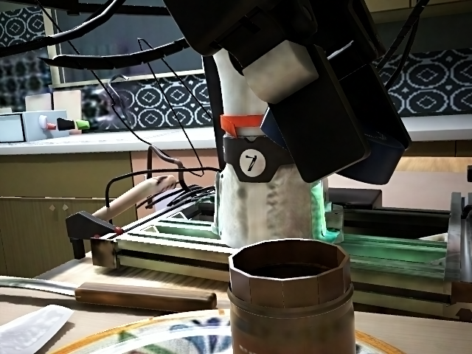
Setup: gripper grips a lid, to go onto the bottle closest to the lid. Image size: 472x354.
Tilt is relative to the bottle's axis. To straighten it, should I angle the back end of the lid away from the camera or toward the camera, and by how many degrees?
Away from the camera, 7 degrees
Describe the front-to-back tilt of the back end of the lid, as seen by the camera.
Leaning toward the camera
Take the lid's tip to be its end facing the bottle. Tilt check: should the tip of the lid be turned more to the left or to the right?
right
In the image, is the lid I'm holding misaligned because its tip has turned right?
No
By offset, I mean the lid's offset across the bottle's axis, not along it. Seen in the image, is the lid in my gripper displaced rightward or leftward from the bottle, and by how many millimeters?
Rightward, 14.7 mm
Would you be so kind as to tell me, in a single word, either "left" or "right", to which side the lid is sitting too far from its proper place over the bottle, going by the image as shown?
right
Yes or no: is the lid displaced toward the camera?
No
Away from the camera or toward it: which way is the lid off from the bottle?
away
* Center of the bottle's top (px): (287, 255)
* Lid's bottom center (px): (323, 151)
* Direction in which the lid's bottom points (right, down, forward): [-0.36, 0.88, 0.32]
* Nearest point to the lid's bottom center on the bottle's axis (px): (282, 156)
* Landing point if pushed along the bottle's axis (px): (326, 248)
